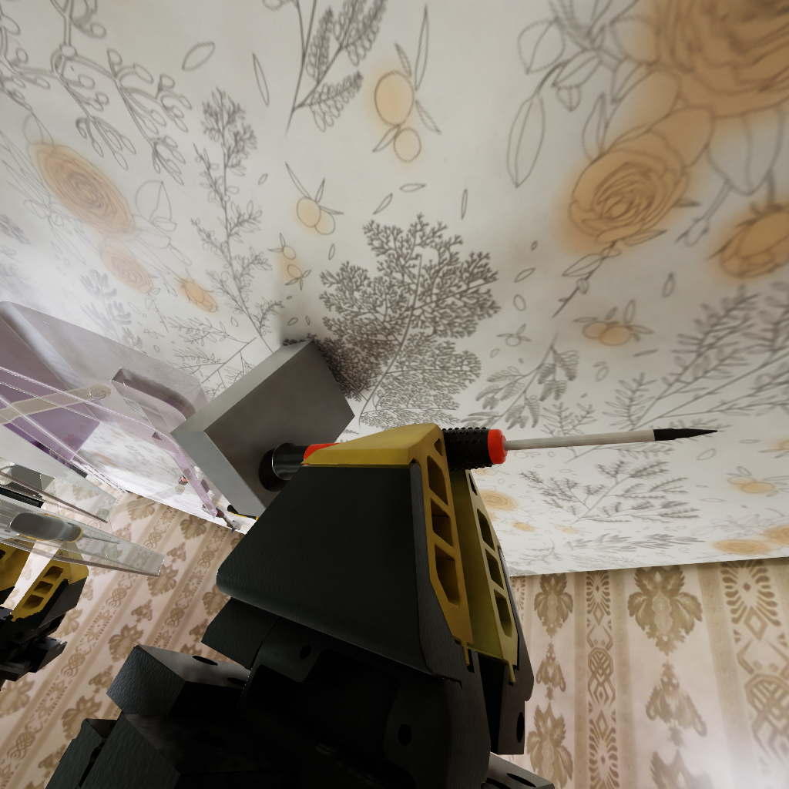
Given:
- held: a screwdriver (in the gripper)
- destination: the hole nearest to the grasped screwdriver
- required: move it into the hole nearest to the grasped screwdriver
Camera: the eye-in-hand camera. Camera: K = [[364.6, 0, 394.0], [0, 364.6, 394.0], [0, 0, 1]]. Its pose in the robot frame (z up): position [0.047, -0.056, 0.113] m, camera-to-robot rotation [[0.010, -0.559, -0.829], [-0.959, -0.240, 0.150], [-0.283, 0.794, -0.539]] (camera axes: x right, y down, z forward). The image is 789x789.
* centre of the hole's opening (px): (277, 469)
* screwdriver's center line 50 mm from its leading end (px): (381, 454)
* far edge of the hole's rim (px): (294, 470)
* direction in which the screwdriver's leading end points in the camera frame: [-0.85, 0.14, 0.50]
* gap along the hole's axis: 8.4 mm
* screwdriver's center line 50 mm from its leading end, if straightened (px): (377, 463)
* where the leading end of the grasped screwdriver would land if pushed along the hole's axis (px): (272, 460)

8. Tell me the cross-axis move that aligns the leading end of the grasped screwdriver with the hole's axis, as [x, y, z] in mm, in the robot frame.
[-3.8, -2.3, 2.0]

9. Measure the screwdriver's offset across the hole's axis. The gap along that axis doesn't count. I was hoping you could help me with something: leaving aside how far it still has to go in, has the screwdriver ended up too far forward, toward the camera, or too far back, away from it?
forward

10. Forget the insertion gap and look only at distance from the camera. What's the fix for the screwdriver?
Move it away from the camera.

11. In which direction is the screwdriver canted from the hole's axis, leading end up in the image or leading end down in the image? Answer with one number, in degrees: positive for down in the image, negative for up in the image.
4.0

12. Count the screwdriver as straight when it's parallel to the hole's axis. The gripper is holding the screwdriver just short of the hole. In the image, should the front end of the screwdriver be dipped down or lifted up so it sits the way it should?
up

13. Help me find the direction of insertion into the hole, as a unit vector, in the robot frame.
[-0.52, 0.86, 0.00]

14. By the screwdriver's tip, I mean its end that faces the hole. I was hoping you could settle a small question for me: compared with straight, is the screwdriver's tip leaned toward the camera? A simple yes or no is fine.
Yes

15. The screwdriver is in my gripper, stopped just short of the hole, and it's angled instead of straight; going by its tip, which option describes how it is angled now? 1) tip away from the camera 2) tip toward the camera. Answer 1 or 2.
2
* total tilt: 4.9 degrees
